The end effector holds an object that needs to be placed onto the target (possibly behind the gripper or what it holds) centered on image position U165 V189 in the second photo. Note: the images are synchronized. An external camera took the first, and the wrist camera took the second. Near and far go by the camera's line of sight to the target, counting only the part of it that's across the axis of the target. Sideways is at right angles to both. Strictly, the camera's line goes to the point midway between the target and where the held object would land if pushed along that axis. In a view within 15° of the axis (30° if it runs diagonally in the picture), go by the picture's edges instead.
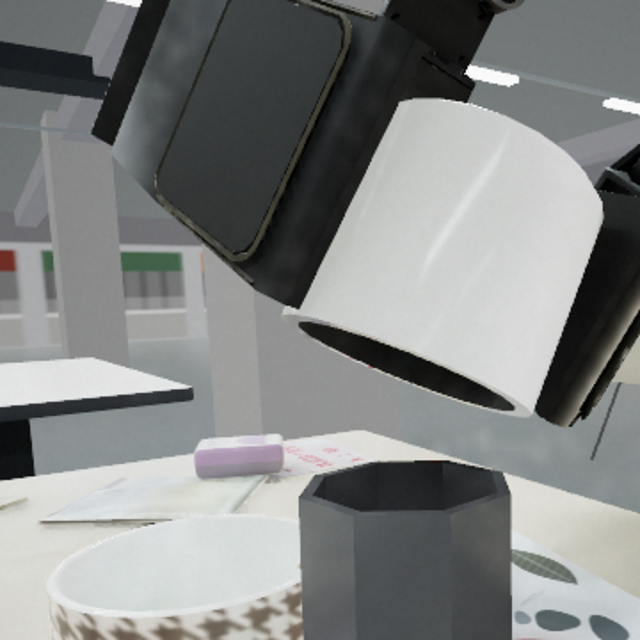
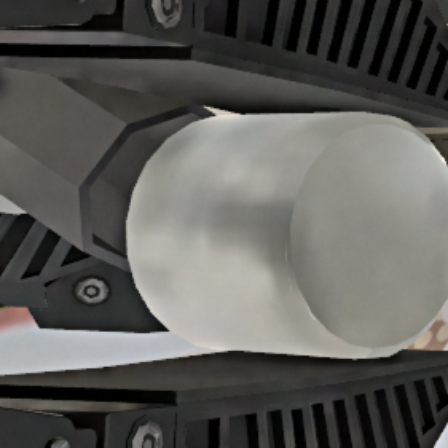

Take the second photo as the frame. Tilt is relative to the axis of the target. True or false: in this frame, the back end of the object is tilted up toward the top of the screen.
True
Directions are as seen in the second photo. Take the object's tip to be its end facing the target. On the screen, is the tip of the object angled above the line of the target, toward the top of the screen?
No
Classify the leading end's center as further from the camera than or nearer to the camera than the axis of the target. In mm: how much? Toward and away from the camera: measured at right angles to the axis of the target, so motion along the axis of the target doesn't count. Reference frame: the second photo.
Nearer, 0.2 mm
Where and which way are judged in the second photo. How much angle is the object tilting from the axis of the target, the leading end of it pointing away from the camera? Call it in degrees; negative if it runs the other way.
15
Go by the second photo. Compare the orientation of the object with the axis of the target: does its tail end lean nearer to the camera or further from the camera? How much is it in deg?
Nearer, 15°
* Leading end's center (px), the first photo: (406, 369)
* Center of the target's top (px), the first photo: (406, 483)
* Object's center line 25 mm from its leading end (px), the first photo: (483, 176)
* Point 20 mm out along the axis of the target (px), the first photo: (403, 311)
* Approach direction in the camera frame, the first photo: [0.01, 0.99, 0.10]
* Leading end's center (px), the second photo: (234, 232)
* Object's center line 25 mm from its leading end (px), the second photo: (378, 236)
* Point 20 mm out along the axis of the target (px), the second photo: (268, 257)
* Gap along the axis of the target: 13.4 mm
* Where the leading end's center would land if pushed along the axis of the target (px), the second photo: (165, 187)
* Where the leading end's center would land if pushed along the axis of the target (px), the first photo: (409, 483)
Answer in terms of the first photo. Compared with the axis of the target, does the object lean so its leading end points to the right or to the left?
Left
